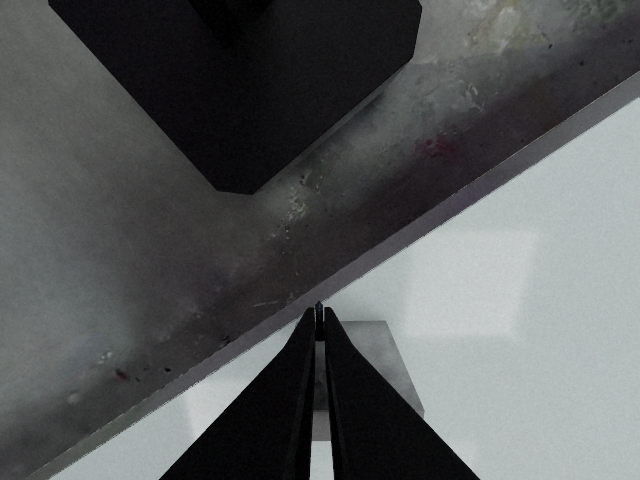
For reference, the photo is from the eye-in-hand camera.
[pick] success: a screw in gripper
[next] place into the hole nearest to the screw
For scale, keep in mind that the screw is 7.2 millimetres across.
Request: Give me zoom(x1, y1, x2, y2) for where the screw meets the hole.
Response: zoom(220, 260, 370, 410)
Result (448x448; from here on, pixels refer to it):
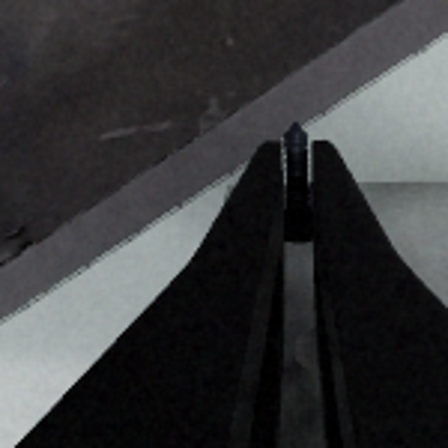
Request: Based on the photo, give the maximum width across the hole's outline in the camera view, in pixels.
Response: 53 px
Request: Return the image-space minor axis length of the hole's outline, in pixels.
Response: 44 px
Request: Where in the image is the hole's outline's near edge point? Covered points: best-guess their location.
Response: (320, 372)
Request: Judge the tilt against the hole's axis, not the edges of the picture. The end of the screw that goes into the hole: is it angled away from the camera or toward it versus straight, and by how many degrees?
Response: Away from the camera, 4°
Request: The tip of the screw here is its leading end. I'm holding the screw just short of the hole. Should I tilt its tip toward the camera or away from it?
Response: Toward the camera.
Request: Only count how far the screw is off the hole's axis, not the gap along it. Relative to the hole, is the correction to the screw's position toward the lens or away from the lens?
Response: Toward the lens
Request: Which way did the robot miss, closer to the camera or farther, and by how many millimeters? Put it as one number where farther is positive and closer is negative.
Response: +4 mm
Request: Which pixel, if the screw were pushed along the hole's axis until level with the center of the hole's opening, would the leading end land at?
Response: (301, 330)
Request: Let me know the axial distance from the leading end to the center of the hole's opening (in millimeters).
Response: 20 mm
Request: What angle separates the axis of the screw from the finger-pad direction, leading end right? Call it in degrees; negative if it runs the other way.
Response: 0
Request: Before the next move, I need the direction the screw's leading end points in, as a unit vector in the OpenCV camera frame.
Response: [0.02, 0.93, 0.36]
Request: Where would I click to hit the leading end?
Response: (298, 226)
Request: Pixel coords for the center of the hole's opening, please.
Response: (320, 349)
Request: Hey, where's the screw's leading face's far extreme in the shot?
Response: (298, 209)
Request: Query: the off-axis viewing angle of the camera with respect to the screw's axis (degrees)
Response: 47°
